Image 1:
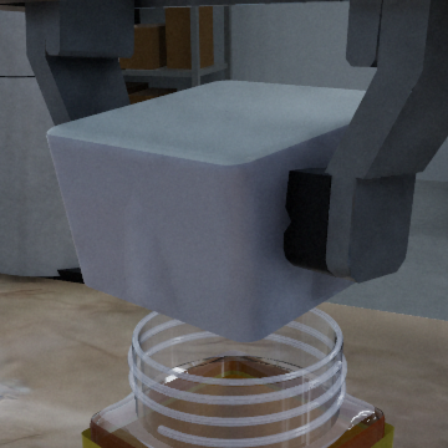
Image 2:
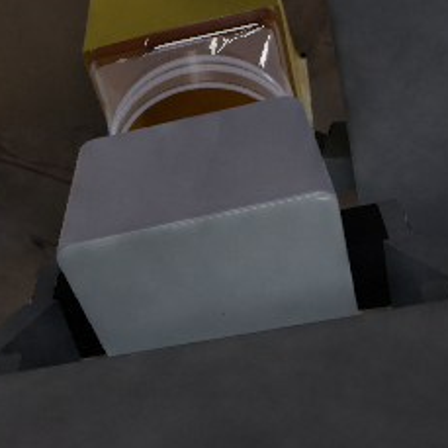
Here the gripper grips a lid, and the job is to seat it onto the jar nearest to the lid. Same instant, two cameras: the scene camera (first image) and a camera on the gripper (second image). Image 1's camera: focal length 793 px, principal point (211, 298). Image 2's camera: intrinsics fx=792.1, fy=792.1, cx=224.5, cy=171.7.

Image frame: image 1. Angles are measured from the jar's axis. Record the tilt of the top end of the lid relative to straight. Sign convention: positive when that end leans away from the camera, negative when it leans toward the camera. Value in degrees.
-3°
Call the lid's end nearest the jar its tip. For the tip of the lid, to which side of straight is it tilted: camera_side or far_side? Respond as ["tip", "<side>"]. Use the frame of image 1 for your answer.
["tip", "far_side"]
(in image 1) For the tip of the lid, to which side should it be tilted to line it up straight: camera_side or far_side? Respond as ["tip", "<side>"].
["tip", "camera_side"]
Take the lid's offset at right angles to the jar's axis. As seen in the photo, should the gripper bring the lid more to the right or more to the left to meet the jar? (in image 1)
It should bring it more to the left.
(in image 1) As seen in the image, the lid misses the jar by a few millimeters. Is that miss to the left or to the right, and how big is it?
To the right, 0.7 mm
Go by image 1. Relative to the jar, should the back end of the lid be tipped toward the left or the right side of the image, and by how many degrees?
Toward the right side, 4 degrees
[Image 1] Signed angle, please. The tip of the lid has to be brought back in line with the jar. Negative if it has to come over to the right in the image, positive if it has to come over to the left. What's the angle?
4°
